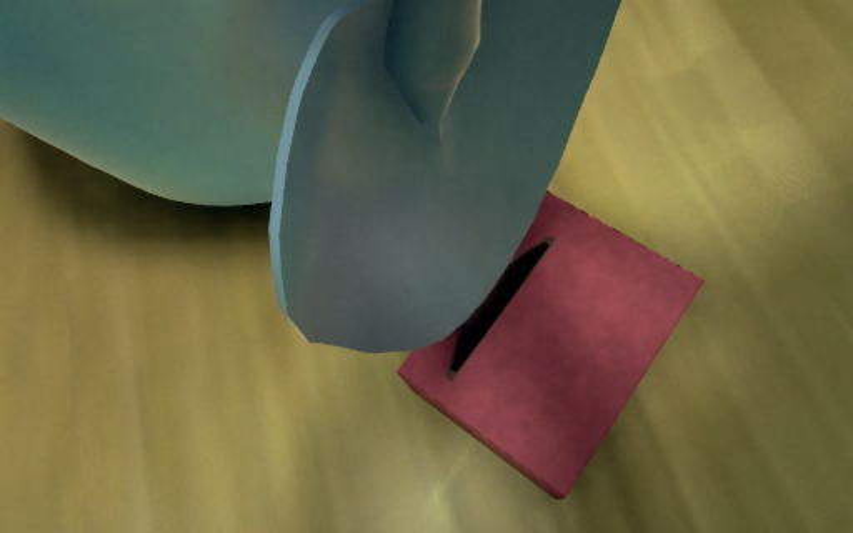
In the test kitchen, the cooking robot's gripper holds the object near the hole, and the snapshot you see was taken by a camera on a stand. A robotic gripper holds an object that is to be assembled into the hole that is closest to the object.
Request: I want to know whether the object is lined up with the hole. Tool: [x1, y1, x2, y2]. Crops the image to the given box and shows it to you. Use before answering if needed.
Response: [260, 0, 750, 490]
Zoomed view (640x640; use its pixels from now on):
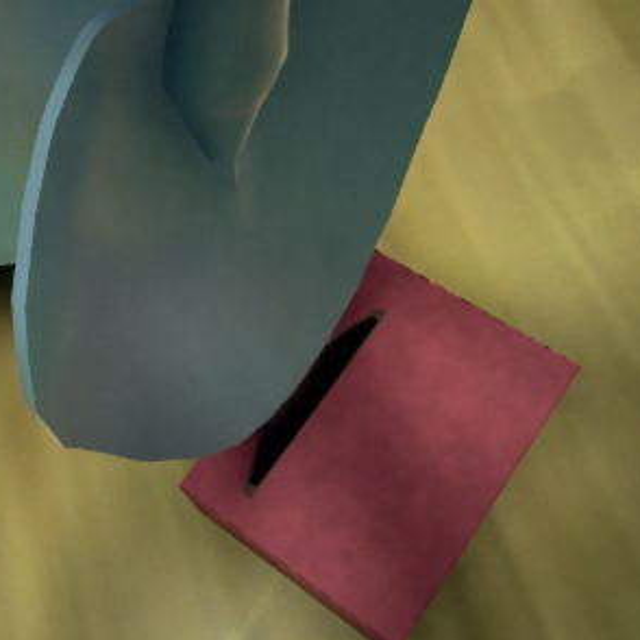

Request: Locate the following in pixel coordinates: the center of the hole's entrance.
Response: (305, 392)

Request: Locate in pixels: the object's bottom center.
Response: (295, 382)

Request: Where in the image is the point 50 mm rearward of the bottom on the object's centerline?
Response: (258, 225)

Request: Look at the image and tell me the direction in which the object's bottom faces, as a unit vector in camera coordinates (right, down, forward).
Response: [0.18, 0.42, 0.89]

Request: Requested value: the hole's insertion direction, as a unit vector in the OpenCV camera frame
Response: [0.13, 0.37, 0.92]

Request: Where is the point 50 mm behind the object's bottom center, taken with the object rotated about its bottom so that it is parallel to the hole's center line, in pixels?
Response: (281, 245)

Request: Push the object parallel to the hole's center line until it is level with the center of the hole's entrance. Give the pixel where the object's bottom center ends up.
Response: (297, 400)

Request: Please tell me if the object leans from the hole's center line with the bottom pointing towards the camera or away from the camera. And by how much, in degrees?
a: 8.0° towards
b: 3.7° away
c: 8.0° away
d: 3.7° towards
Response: d

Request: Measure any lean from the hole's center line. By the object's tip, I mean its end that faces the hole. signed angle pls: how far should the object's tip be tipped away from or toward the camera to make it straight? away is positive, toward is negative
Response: +3.7°

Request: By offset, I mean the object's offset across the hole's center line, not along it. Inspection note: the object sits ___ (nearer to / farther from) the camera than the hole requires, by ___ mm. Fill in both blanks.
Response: Nearer to, 1.4 mm

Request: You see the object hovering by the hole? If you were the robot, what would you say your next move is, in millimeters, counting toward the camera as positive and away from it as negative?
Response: -1.4 mm
